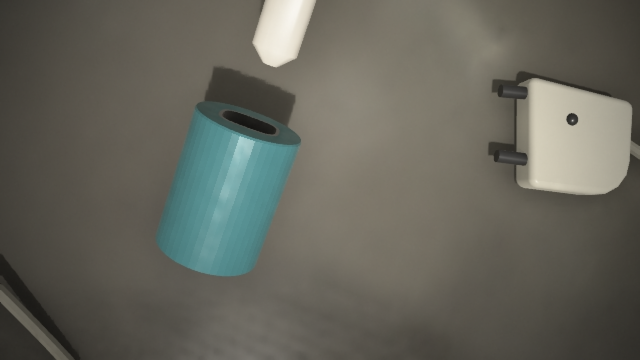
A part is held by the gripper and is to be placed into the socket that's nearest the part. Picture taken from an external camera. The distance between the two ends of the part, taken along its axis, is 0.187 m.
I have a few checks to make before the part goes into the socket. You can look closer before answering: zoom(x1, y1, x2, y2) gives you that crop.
zoom(140, 0, 380, 240)
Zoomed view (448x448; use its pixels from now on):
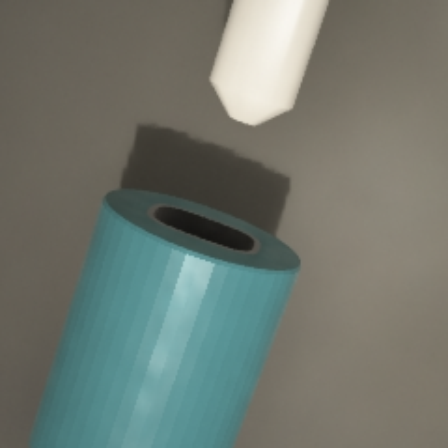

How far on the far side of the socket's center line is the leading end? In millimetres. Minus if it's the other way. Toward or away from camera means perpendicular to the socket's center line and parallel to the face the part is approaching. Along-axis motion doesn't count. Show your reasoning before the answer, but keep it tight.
Leading end at (243, 119), socket at (205, 228)
Gap along the axis ≈ 17.7 mm
Pushed straight in, it lands at (203, 236)
Its miss has a component of 8.2 px towards the camera
Scale that way ≈ 1.59 px/mm
Offset = 8.2 / 1.59 = 5.2 mm
=> -5.2

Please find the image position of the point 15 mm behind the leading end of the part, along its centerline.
(277, 13)

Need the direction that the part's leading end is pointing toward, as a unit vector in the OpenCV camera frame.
[-0.34, 0.88, 0.33]

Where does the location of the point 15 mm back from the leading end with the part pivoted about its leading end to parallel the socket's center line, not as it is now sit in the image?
(279, 14)
